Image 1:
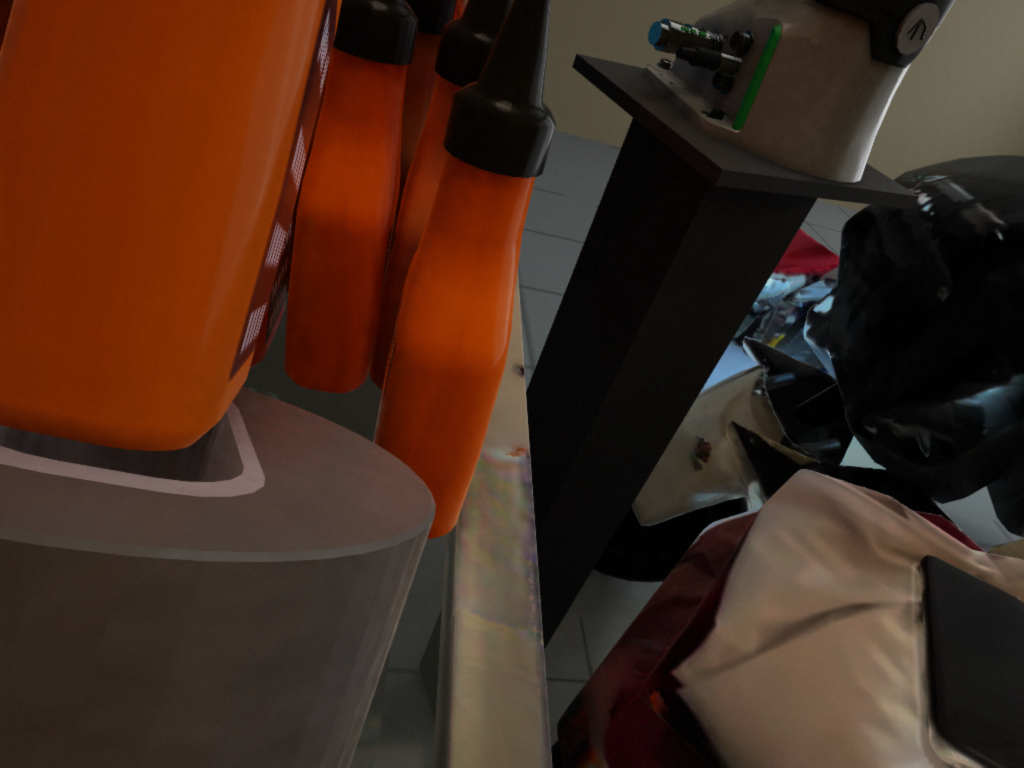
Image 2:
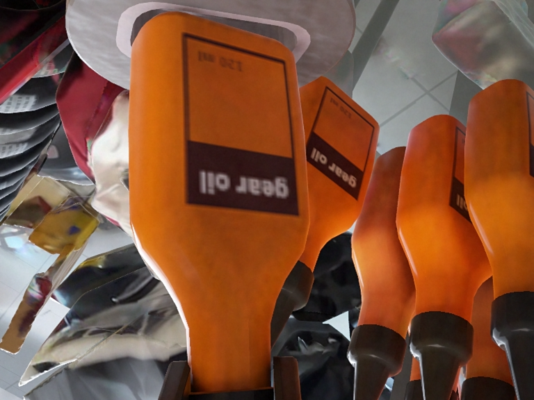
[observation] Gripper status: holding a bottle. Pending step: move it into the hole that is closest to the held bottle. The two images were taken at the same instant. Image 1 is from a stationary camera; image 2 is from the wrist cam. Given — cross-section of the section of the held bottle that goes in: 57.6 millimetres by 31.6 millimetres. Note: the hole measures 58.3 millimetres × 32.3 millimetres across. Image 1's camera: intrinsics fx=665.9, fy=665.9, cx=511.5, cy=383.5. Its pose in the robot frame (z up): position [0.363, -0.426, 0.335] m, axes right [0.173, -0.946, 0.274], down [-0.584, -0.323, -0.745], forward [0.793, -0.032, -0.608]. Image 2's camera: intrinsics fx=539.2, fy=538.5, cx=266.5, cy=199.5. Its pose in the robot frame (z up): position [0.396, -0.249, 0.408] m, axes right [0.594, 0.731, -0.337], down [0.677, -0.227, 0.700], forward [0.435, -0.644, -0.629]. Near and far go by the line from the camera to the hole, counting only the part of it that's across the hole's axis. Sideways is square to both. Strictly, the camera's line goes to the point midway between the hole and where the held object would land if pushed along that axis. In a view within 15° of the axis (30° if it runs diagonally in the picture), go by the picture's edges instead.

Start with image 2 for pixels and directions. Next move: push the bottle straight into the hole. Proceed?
Not yet. Swing the bottle's rear end 3° to the far side, pivoting on its leading end. Twist it 11° counterclockwise, as seen from its rear end. Move the bottle 0.7 mm to the far side. Then slide it straight in.
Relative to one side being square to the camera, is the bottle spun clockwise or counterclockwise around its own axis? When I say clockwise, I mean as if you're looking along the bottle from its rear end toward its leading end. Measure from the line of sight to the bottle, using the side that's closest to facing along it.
Clockwise
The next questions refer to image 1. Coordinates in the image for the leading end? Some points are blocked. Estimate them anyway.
(122, 397)
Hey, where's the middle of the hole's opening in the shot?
(123, 409)
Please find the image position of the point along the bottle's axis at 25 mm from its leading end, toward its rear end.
(161, 237)
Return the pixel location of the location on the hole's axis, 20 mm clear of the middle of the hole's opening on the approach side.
(162, 285)
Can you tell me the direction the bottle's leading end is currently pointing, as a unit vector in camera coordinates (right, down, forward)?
[-0.28, 0.96, 0.08]
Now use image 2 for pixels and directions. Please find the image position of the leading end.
(215, 47)
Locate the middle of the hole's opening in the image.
(214, 43)
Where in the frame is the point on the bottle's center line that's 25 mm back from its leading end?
(218, 109)
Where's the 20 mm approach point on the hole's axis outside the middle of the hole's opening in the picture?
(216, 94)
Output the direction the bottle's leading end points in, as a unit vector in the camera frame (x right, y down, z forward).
[-0.07, -0.94, 0.32]
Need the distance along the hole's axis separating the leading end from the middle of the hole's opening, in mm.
1.8
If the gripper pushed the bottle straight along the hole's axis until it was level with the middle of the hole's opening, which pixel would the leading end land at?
(215, 42)
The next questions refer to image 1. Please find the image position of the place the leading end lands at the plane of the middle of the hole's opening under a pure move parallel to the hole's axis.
(118, 408)
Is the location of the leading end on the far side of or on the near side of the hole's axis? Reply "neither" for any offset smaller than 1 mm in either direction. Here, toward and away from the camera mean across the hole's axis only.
neither
